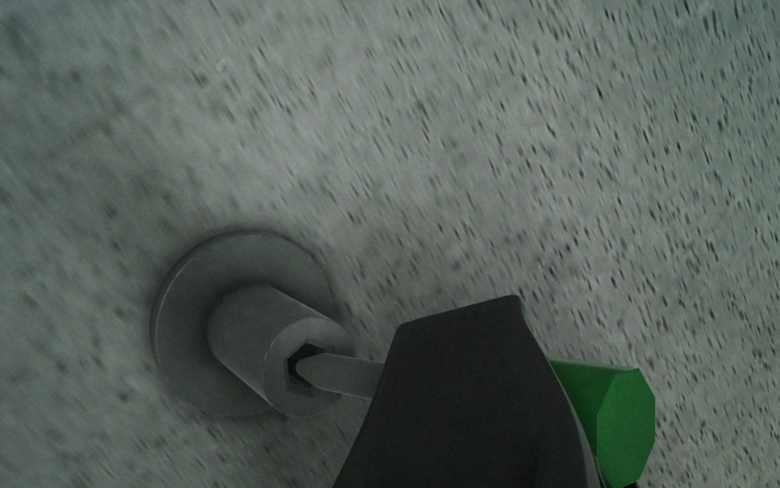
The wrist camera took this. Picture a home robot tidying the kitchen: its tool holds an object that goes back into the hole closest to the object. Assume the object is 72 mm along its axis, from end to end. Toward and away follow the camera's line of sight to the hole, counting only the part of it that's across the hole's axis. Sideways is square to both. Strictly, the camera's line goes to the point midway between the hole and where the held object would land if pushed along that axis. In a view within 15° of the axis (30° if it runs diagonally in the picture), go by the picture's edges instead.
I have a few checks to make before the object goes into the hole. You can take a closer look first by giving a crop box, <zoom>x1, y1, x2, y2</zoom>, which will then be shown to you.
<zoom>160, 258, 390, 488</zoom>
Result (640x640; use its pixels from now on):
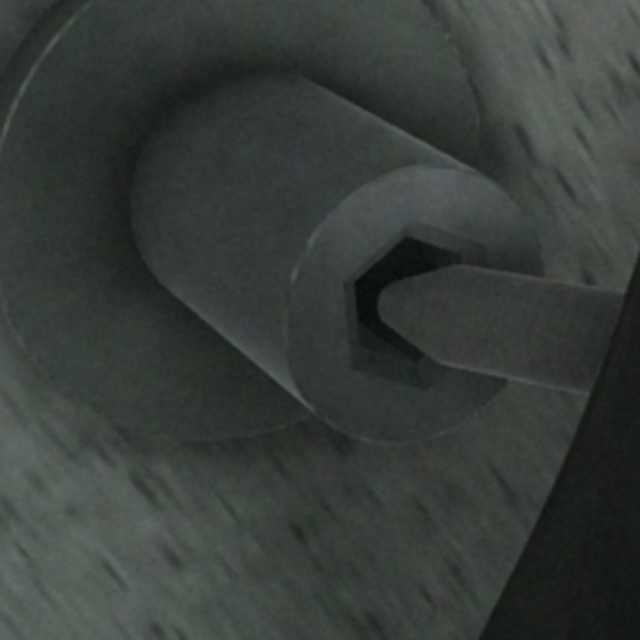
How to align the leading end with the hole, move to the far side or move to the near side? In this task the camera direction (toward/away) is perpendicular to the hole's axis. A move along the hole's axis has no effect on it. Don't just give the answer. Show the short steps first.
Leading end at [392, 303], hole at [419, 306]
Gap along the axis ≈ 6.1 mm
Pushed straight in, it lands at [357, 278]
Its miss has a component of 67.8 px to the near side
Scale that way ≈ 11.41 px/mm
Offset = 67.8 / 11.41 = 5.9 mm
Answer: Far side
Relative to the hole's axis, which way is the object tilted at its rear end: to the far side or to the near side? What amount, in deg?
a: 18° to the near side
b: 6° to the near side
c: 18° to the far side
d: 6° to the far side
d
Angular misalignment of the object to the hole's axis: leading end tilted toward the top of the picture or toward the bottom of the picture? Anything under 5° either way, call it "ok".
Down
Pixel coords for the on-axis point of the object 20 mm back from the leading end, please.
[584, 339]
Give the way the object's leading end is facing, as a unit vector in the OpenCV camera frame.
[-0.71, -0.01, 0.71]
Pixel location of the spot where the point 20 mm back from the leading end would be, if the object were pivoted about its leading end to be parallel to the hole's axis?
[524, 394]
